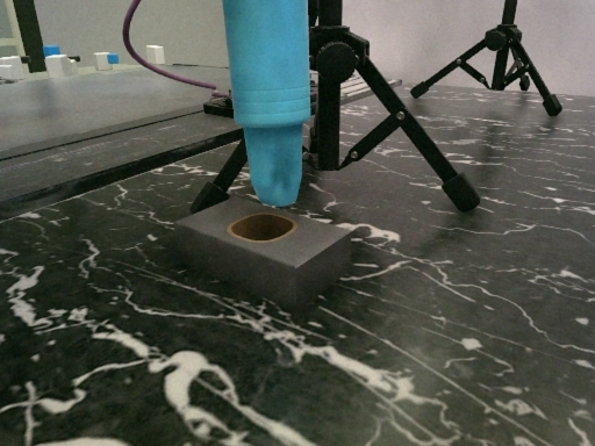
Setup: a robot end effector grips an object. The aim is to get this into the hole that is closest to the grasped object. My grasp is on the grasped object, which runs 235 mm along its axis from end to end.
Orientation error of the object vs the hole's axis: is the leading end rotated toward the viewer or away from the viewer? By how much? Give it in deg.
3° toward

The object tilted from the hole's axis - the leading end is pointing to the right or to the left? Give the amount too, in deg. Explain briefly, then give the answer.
Leading end at [277, 201]
50 mm back along its center line: [270, 85]
If it were straight, that would be at [274, 85]
The difference has a component of 3.6 px to the left
At about 2.47 px/mm, that's 3.6 / 2.47 = 1.5 mm
Its top leans asin(1.5 / 50) = 2° that way, so its leading end points to the right
Answer: 2° right
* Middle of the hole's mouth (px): [262, 226]
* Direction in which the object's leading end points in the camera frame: [0.04, 0.93, 0.37]
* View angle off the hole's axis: 65°
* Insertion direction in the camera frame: [0.01, 0.91, 0.41]

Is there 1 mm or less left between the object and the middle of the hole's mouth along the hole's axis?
No
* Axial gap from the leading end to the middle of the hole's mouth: 11.7 mm
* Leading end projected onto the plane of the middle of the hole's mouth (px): [278, 224]
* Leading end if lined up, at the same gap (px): [261, 202]
